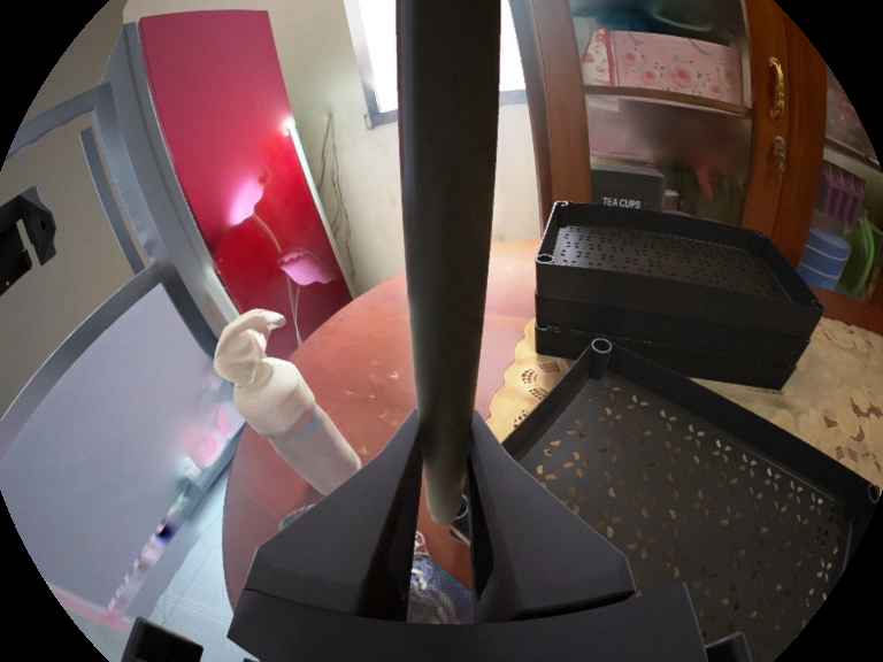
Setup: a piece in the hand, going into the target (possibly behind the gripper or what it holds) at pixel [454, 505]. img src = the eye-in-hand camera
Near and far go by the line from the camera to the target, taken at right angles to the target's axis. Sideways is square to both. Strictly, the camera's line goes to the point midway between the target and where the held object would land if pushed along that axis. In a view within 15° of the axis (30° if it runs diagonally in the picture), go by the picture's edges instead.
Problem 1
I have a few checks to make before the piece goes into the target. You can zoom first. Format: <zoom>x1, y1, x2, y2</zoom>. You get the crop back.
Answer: <zoom>380, 450, 500, 570</zoom>
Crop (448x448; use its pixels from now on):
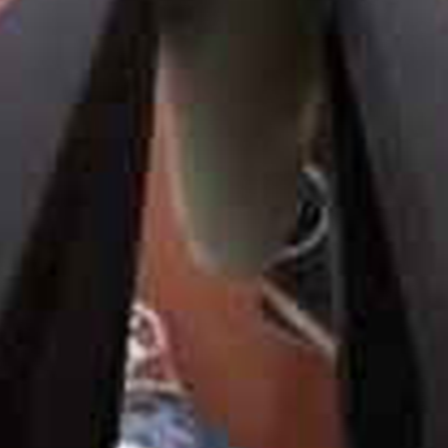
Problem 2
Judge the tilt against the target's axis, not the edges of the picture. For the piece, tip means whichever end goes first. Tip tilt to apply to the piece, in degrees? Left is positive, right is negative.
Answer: -9°
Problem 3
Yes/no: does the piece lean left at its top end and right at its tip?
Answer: no
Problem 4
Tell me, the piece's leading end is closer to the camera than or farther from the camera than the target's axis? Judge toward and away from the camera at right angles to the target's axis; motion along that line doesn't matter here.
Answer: closer
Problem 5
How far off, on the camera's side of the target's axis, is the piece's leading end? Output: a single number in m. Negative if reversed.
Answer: +0.0052
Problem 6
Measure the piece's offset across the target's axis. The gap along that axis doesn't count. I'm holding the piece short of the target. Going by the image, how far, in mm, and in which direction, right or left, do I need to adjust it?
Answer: 7.4 mm, right
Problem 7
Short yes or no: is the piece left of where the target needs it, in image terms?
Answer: Yes
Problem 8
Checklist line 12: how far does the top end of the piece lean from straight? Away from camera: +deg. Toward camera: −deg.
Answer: -4°
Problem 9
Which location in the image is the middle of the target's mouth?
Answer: (276, 207)
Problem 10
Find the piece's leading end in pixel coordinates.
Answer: (237, 240)
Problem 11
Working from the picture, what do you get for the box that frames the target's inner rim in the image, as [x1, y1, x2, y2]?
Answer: [231, 167, 321, 249]
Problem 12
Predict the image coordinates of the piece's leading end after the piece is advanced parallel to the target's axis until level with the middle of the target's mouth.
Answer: (244, 254)
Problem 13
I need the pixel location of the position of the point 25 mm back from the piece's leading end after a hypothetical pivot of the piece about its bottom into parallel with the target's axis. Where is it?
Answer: (206, 180)
